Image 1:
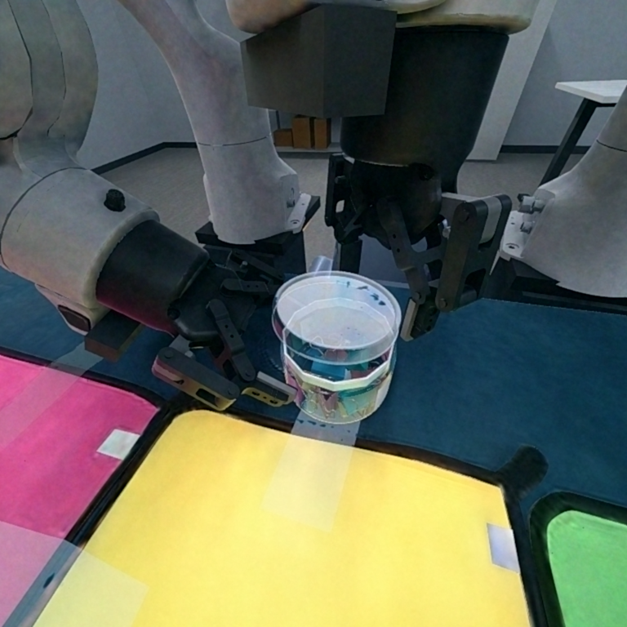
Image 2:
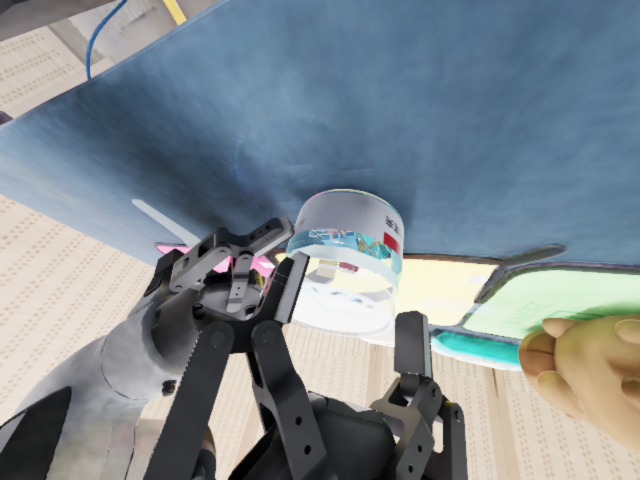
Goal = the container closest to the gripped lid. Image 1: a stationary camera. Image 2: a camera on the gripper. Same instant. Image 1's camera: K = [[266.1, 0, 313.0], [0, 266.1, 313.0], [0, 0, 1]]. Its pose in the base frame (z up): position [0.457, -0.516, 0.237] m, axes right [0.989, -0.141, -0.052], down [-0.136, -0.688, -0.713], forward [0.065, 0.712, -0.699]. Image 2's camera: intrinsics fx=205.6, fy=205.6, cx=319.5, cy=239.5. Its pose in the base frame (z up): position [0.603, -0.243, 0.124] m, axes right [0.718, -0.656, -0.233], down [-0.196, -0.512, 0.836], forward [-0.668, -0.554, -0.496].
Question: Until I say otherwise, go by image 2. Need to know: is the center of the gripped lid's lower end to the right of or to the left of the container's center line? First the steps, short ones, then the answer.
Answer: Leading end at [327, 298], container at [337, 284]
Gap along the axis ≈ 14.9 mm
Pushed straight on, it lands at [331, 281]
Its miss has a component of 7.1 px to the left
Scale that way ≈ 1.19 px/mm
Offset = 7.1 / 1.19 = 6.0 mm
So: left

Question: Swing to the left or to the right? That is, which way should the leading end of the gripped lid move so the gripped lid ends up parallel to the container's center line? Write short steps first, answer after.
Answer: Leading end at [327, 298]
10 mm back along its center line: [325, 310]
If it were straight, that would be at [324, 311]
The difference has a component of 0.4 px to the right
At about 1.3 px/mm, that's 0.4 / 1.3 = 0.3 mm
Its back end leans asin(0.3 / 10) = 2° that way, so its leading end points to the left
So: right

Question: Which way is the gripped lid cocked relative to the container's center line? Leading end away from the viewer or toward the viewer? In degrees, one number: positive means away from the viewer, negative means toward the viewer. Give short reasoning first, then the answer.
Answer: If it were straight, the gripped lid would be seen about 75° from end-on
It's seen about 68° from end-on
Its back end leans 75 - 68 = 7° toward the viewer, so its leading end points away from the viewer
So: 7

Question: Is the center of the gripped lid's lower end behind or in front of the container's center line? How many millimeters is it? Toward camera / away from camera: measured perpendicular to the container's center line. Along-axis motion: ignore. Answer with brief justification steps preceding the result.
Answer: Image 2: leading end at [327, 298], container at [337, 284]
Image 1: leading end at [334, 316], container at [338, 334]
Let g be the gap along the axis, d the offset away from image 2's camera, and s the offset to the right in image 2
s ≈ -6.0 mm
In image 2 it looks 12.6 mm out along the axis: 0.95 g + 0.33 d + 0.01 s = 12.6
In image 1 it looks 14.8 mm out along the axis: 0.66 g - 0.65 d - 0.38 s = 14.8
Solving: g = 14.8 mm, d = -4.2 mm
So: in front, 4.2 mm
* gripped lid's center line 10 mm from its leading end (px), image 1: [335, 306]
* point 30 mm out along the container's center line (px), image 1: [338, 308]
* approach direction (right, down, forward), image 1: [0.05, 0.71, 0.70]
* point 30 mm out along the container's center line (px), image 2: [330, 320]
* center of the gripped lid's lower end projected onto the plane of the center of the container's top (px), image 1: [334, 328]

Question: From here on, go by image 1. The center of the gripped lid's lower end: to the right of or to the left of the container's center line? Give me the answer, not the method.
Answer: left
